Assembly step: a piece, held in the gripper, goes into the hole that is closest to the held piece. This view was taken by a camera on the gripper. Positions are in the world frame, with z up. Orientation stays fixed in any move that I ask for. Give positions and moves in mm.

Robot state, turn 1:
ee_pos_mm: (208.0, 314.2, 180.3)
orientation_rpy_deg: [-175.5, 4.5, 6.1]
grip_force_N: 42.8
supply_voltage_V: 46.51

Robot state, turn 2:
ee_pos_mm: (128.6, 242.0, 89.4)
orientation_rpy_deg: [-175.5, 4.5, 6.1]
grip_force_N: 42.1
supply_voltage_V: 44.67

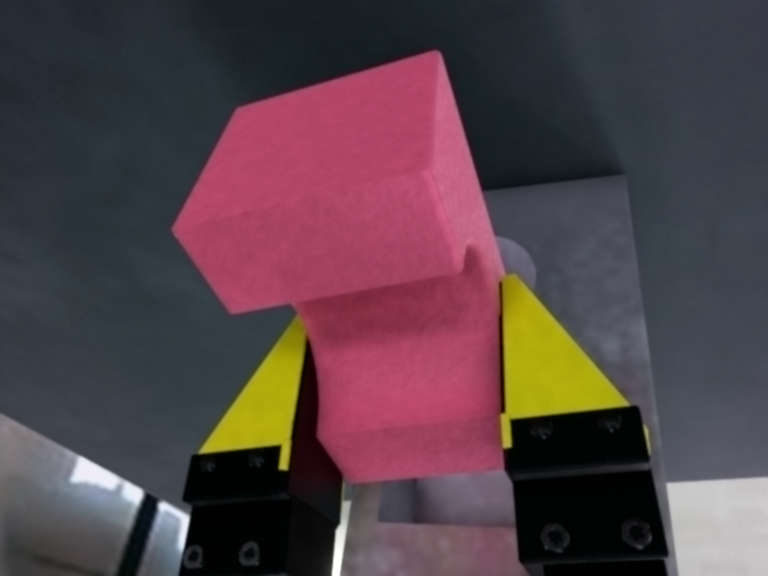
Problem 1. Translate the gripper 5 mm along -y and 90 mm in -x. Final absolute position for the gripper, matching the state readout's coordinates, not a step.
(38.6, 237.0, 89.4)
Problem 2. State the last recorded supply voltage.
44.67 V
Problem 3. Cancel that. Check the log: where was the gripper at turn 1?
(208.0, 314.2, 180.3)
